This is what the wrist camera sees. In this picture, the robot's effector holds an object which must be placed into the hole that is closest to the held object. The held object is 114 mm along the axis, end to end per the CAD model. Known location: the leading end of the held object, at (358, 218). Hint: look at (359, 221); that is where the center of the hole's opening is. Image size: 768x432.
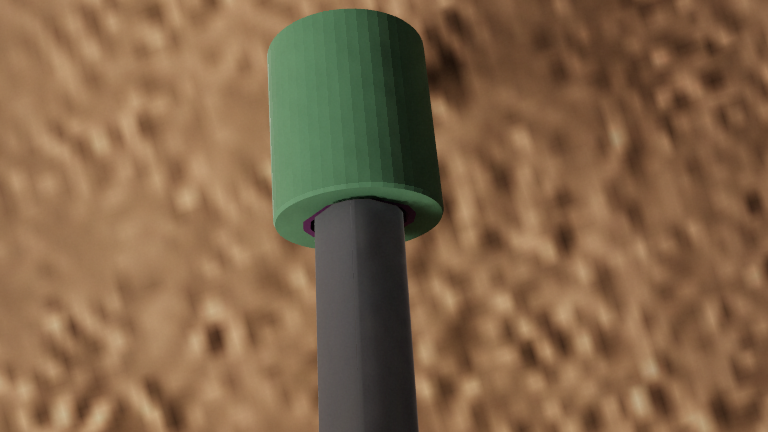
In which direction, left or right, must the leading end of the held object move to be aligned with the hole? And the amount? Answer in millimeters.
0.1 mm right
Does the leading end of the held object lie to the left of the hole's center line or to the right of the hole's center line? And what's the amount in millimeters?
0.1 mm left
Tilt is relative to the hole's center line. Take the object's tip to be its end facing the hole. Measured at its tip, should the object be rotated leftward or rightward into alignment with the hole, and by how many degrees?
Leftward, 2°
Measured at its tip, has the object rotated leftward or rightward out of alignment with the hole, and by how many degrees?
Rightward, 2°
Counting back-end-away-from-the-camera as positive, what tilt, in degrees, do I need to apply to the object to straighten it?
3 degrees
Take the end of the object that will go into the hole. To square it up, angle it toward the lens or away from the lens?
Toward the lens
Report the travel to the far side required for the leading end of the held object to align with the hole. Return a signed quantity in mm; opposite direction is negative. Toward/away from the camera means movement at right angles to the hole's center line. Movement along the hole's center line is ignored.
3.2
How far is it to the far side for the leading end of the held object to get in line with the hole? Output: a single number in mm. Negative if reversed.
3.2
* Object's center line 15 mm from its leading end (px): (363, 322)
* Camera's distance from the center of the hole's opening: 11.4 cm
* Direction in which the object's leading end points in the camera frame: [-0.06, -0.91, 0.42]
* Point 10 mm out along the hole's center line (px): (364, 288)
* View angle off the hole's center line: 68 degrees
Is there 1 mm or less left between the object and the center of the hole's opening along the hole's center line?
Yes
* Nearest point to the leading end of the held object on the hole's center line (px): (359, 227)
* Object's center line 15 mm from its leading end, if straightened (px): (366, 323)
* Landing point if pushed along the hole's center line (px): (358, 213)
